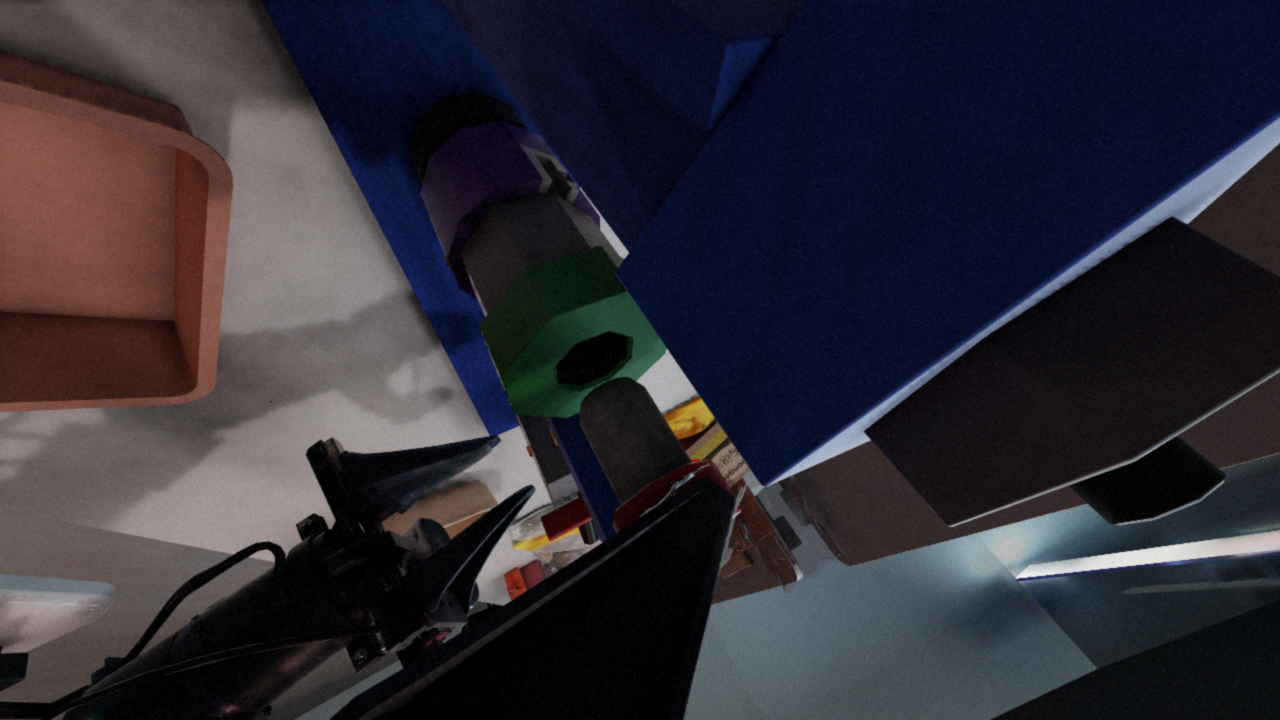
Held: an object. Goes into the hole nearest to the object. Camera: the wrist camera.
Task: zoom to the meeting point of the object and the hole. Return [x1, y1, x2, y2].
[470, 250, 760, 540]
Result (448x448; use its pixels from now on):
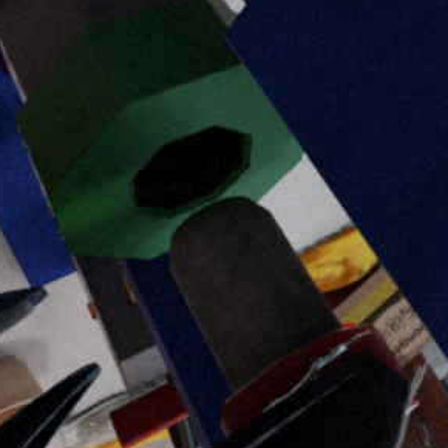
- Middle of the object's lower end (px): (212, 225)
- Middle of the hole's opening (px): (192, 173)
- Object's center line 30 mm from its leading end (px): (279, 344)
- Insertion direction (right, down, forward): [-0.48, -0.75, 0.46]
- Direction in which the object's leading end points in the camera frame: [-0.48, -0.75, 0.45]
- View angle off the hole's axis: 60 degrees
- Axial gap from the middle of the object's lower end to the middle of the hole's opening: 12.7 mm
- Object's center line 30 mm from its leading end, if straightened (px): (278, 344)
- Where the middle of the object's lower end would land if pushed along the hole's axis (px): (187, 181)

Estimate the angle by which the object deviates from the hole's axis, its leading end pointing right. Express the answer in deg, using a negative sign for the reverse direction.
0

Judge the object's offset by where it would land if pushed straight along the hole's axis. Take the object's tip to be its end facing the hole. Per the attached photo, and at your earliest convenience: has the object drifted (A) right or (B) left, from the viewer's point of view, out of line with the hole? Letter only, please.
B

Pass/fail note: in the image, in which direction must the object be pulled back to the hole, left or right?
Right
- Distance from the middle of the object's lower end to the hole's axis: 3.1 mm
